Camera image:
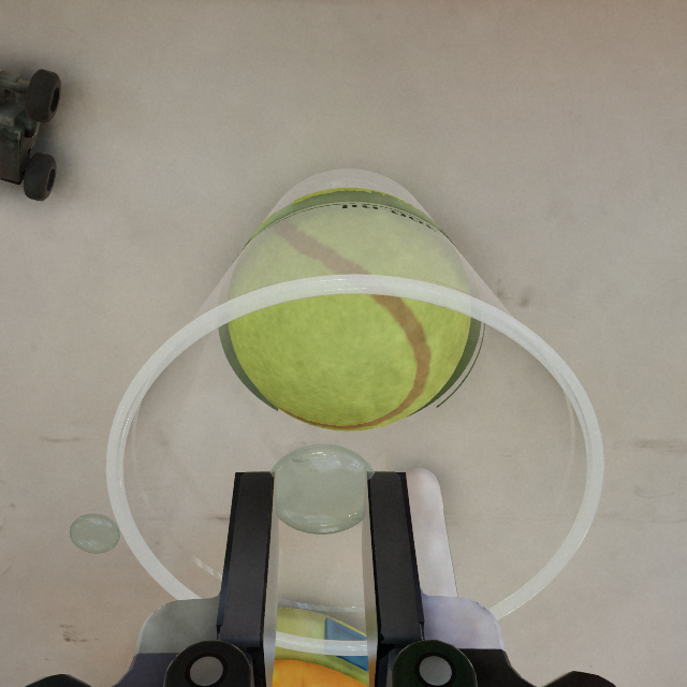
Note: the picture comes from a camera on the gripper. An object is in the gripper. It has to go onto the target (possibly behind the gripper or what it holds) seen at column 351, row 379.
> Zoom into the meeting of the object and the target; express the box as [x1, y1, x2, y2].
[190, 260, 520, 590]
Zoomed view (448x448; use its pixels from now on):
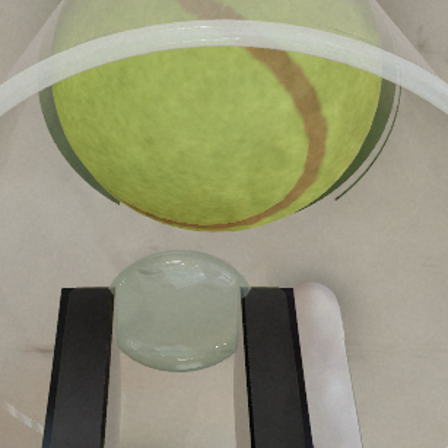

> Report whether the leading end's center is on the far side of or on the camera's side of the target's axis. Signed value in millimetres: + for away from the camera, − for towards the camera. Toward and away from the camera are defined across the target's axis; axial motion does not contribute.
-5.4

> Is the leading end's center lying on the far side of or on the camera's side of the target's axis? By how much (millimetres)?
Camera's side, 5.4 mm

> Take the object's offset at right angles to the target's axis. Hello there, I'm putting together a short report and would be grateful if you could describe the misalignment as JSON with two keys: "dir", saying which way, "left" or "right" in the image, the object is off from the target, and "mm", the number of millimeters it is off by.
{"dir": "left", "mm": 6.3}

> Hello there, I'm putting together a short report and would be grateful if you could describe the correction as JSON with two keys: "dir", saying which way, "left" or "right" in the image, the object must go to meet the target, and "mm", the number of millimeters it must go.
{"dir": "right", "mm": 6.3}

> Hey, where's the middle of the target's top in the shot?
(219, 161)

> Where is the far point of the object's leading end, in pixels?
(180, 347)

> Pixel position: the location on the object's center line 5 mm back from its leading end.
(179, 322)

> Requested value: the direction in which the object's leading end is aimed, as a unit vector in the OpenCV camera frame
[-0.02, -0.56, 0.83]

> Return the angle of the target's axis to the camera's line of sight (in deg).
35°

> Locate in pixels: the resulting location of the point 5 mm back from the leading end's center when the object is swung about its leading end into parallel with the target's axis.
(179, 322)

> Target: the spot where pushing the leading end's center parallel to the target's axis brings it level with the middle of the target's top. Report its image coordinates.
(182, 136)
